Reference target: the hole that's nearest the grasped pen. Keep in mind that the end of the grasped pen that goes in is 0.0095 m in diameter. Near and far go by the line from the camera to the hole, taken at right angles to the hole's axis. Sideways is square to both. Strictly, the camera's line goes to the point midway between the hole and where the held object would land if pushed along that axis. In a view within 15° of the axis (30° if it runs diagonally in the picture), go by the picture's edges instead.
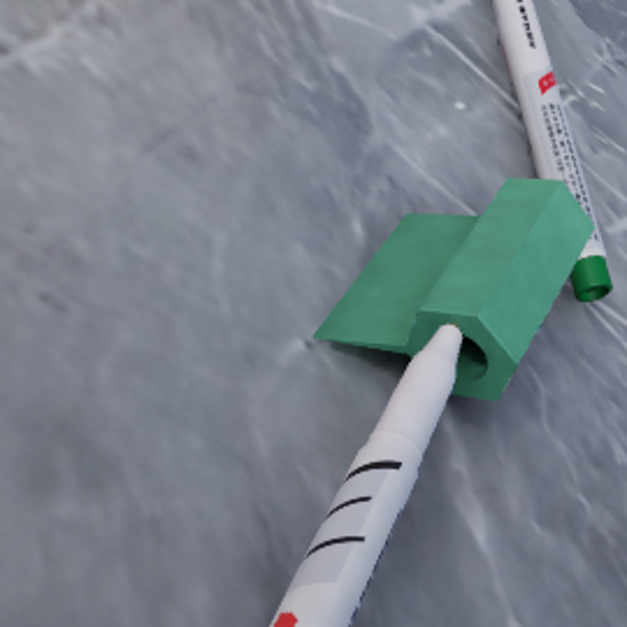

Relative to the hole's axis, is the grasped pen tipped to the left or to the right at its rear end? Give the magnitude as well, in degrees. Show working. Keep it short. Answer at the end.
Leading end at x=455, y=324
50 mm back along its center line: x=344, y=555
If it were straight, that would be at x=316, y=541
The difference has a component of 31.0 px to the right
At about 6.95 px/mm, that's 31.0 / 6.95 = 4.5 mm
Its rear end leans asin(4.5 / 50) = 5° that way, so its leading end points to the left
=> right, 5°
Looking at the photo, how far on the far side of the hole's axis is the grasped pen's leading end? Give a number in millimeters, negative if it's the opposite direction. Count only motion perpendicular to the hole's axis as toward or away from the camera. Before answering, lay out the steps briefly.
Leading end at x=455, y=324, hole at x=458, y=356
Gap along the axis ≈ 0.4 mm
Pushed straight in, it lands at x=456, y=323
Its miss has a component of 27.0 px nearer to the camera
Scale that way ≈ 3.87 px/mm
Offset = 27.0 / 3.87 = 7.0 mm
=> -7.0
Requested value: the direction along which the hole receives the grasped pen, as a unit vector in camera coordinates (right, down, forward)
[0.40, -0.73, 0.55]
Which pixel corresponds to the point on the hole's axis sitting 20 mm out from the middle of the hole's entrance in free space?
x=411, y=434
